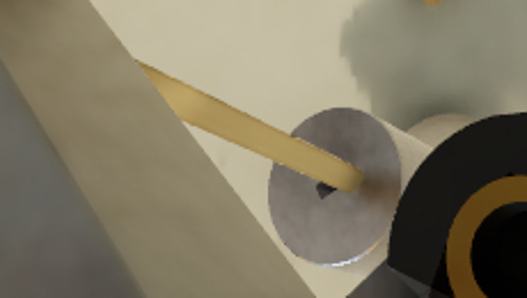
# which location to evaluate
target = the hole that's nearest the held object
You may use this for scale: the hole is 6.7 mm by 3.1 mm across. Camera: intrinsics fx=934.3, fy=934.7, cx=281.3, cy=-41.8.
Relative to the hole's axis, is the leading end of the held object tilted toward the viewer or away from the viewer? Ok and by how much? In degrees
2 degrees away
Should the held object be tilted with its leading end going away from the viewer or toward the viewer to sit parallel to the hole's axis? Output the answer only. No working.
Toward
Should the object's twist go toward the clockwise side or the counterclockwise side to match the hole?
clockwise
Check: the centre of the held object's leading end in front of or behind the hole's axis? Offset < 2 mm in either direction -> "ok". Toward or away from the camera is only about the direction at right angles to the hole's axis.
In front
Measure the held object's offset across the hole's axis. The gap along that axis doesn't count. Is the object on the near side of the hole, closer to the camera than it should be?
Yes
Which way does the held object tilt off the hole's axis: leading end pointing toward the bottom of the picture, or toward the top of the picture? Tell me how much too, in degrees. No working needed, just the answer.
1 degree down
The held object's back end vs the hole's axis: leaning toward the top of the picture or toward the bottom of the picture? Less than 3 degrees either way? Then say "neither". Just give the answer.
neither
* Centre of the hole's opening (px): (332, 183)
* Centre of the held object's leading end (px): (358, 182)
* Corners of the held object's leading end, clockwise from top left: (362, 170), (367, 173), (353, 195), (348, 191)
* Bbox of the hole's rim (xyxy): [315, 166, 349, 200]
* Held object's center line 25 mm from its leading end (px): (287, 149)
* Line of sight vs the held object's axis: 30 degrees
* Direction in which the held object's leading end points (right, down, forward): [0.52, 0.39, 0.76]
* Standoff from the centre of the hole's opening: 1 mm
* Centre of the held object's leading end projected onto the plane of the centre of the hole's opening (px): (360, 183)
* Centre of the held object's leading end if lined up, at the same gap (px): (329, 182)
